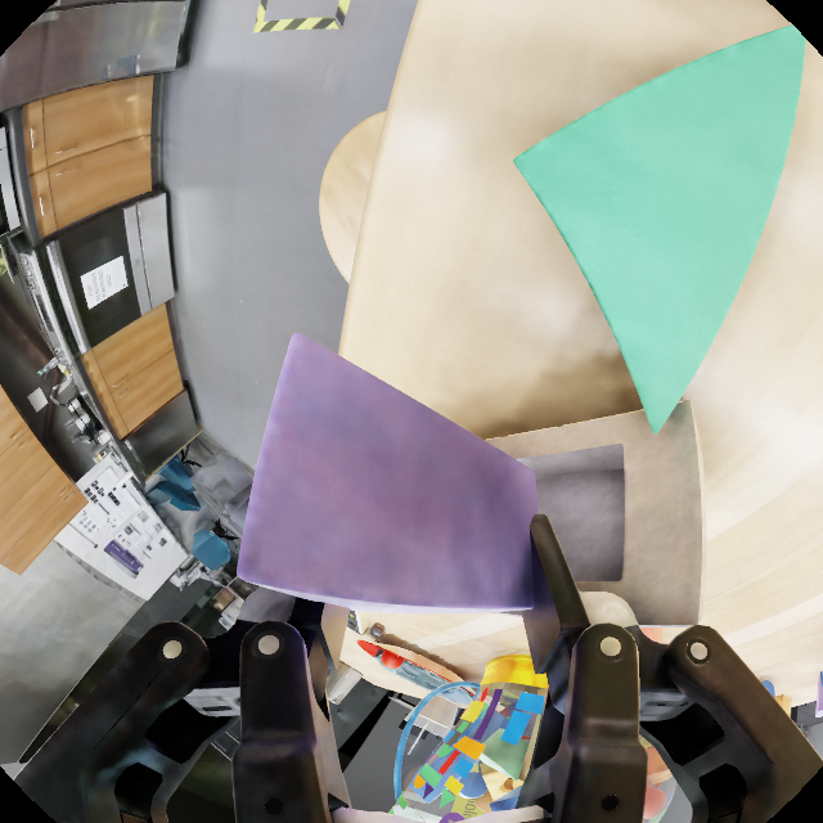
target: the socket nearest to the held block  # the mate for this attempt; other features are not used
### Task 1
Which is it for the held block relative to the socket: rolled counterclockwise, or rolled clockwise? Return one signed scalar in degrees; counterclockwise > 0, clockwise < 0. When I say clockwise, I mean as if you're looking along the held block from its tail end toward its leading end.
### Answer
11
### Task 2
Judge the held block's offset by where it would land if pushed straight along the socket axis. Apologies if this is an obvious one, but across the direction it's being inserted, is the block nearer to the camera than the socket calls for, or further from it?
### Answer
further
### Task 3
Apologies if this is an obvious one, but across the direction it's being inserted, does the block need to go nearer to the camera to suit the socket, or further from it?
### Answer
nearer
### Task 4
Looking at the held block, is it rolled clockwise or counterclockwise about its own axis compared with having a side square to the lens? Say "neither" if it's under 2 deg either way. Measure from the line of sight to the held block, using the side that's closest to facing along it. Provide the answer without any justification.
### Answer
counterclockwise
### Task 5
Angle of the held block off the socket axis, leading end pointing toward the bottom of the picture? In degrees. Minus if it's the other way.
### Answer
0
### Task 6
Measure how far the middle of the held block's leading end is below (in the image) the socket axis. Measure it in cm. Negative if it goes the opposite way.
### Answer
1.78
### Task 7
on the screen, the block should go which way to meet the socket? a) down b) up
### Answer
b
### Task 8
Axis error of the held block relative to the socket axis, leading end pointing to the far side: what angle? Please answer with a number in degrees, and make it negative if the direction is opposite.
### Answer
0
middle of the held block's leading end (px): (435, 554)
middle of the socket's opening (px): (510, 516)
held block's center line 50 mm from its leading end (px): (294, 520)
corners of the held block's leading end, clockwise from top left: (366, 517), (536, 469), (547, 607), (360, 611)
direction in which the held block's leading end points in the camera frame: [0.71, 0.39, 0.59]
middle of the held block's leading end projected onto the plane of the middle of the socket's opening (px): (462, 559)
